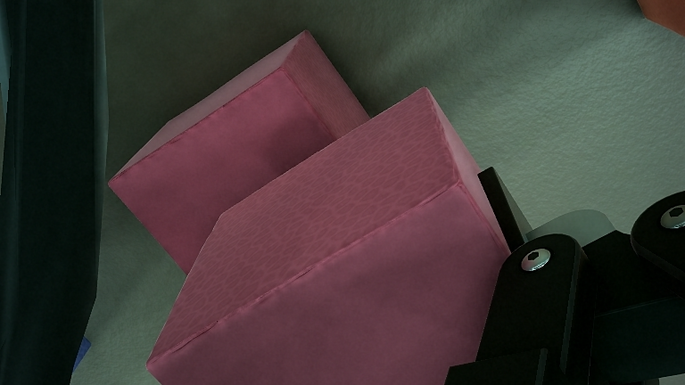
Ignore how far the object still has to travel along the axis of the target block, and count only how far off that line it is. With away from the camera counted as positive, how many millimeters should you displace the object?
6.4 mm

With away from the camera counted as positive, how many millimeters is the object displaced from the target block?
-6.4 mm

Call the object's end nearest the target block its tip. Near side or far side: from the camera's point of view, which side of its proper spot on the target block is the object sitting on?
Near side

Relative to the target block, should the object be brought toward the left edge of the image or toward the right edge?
It should be brought toward the left edge.

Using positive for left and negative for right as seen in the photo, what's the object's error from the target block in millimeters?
-33.0 mm
